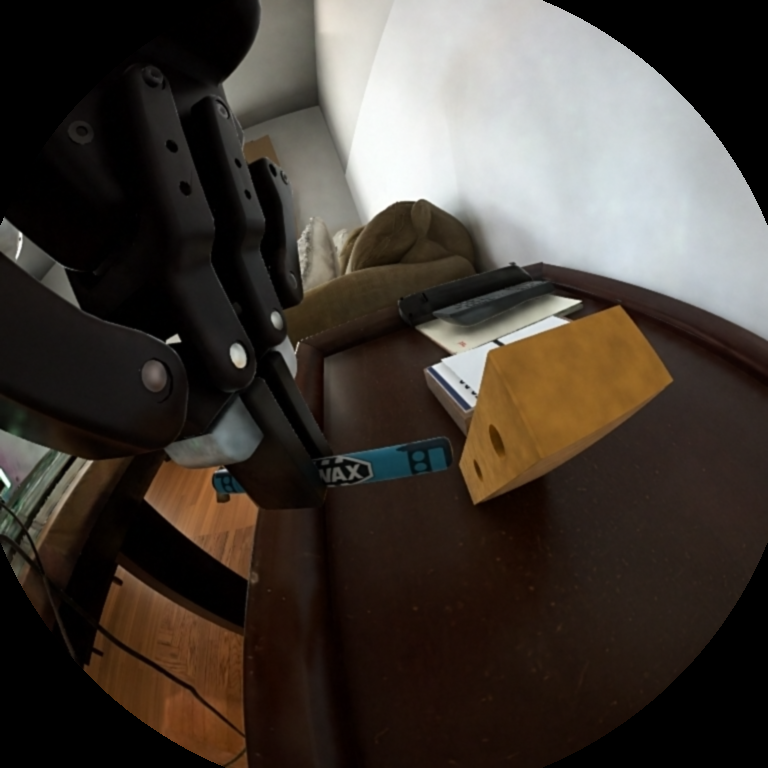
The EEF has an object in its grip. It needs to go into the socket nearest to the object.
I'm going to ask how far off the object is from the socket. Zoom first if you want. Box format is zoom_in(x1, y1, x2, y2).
zoom_in(340, 370, 550, 580)
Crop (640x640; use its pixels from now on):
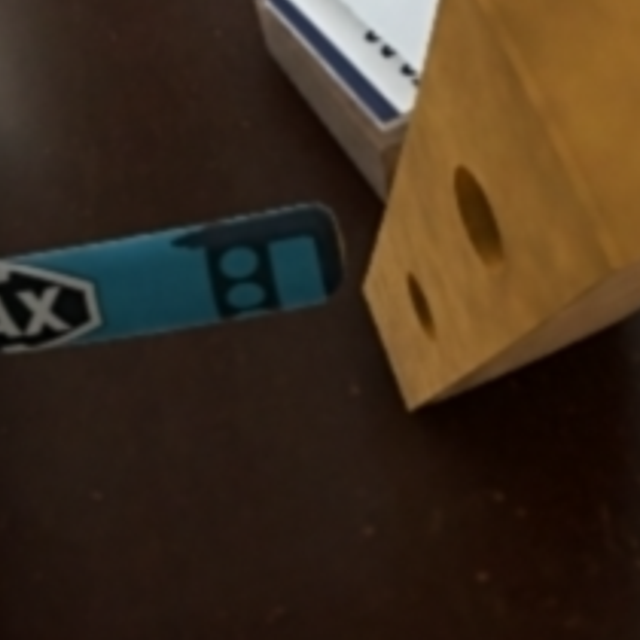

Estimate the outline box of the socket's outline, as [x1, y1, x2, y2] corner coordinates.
[453, 166, 503, 273]

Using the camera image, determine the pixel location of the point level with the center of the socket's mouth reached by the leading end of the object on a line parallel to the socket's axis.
(477, 192)

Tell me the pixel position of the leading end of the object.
(343, 245)

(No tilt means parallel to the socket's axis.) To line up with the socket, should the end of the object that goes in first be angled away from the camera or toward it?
away

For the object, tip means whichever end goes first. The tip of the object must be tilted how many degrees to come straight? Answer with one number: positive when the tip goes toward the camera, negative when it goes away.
-6°

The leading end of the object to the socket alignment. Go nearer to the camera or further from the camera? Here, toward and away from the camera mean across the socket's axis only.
further

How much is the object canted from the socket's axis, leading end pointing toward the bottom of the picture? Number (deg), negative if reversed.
9

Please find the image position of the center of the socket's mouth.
(477, 219)

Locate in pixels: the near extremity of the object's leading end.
(344, 243)

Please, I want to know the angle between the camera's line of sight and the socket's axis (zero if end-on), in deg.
74 deg

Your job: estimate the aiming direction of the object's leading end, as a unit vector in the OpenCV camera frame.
[0.96, -0.22, -0.17]

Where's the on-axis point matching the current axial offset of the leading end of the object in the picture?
(348, 270)

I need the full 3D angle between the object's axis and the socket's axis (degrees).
11 deg
